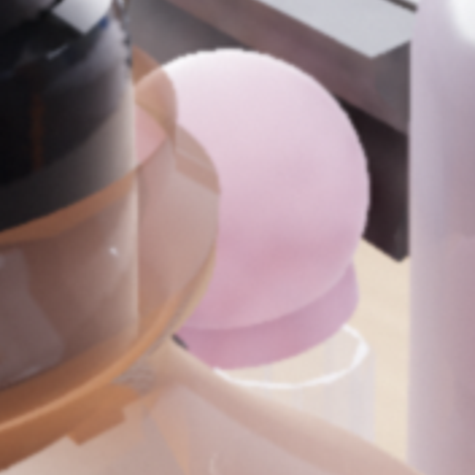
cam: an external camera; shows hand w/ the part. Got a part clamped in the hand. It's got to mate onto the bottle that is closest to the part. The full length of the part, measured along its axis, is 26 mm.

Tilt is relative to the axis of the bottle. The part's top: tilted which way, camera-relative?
Toward the camera.
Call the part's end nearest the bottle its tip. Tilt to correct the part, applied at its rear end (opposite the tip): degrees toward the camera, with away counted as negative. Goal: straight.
-6°
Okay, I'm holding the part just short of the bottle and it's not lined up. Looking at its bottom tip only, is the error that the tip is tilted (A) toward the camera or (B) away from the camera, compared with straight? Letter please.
B
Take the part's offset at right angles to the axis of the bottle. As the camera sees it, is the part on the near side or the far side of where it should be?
the near side
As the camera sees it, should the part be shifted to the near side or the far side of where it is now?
the far side
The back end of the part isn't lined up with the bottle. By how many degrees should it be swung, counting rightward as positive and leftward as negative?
+12°
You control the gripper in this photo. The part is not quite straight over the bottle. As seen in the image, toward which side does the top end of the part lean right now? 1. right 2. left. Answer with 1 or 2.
2
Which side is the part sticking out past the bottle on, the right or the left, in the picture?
left
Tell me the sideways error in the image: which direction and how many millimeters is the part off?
Left, 2 mm
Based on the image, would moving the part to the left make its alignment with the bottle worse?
Yes
